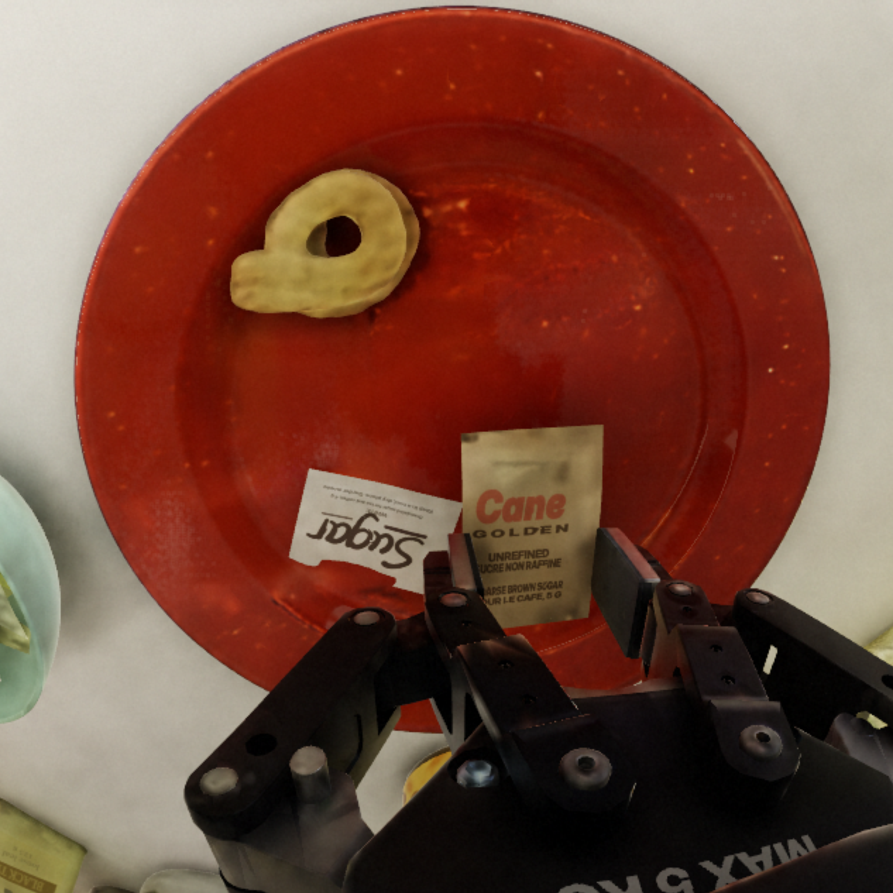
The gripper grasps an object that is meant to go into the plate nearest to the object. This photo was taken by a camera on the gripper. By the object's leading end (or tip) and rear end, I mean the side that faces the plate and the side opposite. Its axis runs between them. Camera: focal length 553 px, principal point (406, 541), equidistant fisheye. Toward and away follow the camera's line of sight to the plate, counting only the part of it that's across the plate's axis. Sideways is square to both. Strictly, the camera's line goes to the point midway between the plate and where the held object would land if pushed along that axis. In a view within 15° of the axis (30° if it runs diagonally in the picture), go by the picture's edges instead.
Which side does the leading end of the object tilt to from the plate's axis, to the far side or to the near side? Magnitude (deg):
Far side, 8°

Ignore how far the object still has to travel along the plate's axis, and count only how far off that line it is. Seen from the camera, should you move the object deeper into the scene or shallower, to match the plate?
Shallower

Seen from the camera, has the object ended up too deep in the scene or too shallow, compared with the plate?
Too deep

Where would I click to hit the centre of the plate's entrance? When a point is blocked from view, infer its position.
(485, 443)

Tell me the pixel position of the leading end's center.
(530, 532)

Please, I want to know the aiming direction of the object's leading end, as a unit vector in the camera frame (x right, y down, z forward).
[0.03, -0.39, 0.92]

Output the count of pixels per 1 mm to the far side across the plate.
3.1

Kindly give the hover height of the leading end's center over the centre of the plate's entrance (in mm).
20.1 mm

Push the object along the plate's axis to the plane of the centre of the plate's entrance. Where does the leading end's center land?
(516, 501)
